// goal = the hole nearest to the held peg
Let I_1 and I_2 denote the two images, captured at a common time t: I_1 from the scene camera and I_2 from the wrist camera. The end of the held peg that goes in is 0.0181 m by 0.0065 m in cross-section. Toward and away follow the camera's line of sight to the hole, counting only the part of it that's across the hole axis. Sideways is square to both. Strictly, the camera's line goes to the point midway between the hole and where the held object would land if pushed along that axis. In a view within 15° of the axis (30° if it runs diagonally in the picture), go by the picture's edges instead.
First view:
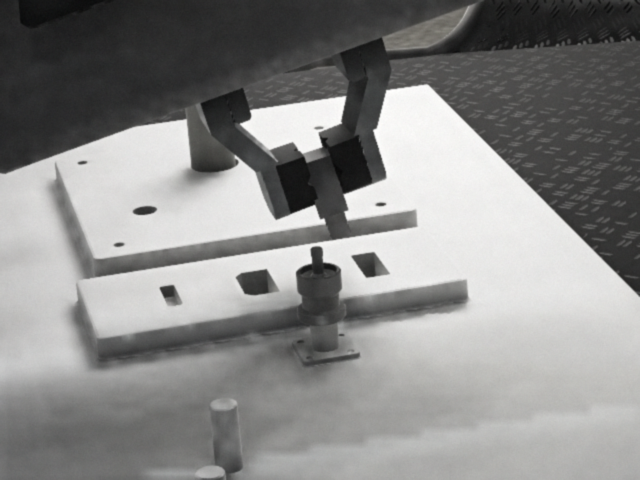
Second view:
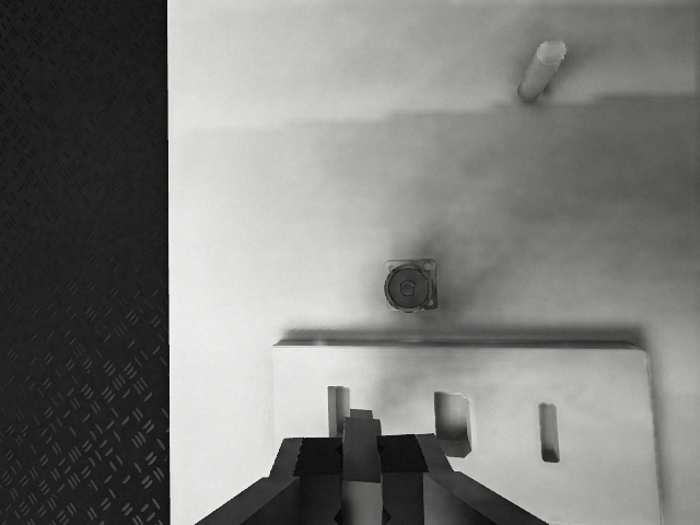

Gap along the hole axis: 14.1 mm
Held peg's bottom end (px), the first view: (337, 227)
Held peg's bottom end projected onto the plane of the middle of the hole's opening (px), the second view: (366, 419)
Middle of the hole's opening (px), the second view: (339, 417)
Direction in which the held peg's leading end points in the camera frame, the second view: [0.00, 0.03, 1.00]

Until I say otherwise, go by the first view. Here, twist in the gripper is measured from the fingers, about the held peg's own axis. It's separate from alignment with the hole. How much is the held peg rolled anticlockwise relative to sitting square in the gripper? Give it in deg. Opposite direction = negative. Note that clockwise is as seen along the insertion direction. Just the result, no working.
-5.9

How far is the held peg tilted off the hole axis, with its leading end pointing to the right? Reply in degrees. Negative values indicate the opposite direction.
12.3
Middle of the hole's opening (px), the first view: (370, 264)
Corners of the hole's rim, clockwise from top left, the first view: (350, 255), (374, 251), (390, 273), (366, 277)
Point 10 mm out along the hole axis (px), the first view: (368, 235)
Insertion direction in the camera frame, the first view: [0.08, 0.93, 0.36]
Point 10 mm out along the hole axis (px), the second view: (331, 431)
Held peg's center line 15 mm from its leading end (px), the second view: (360, 473)

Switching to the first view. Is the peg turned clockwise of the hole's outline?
Yes.

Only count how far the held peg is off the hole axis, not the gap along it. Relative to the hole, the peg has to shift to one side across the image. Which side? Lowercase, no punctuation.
right

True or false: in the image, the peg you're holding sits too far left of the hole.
True
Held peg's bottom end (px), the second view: (358, 440)

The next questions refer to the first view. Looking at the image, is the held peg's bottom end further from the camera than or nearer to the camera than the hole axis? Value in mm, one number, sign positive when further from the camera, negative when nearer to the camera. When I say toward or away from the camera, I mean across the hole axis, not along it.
-1.8

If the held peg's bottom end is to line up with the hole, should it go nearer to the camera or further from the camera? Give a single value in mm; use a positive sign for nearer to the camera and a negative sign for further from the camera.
-1.8
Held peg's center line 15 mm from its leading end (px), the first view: (324, 185)
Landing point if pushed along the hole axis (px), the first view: (341, 268)
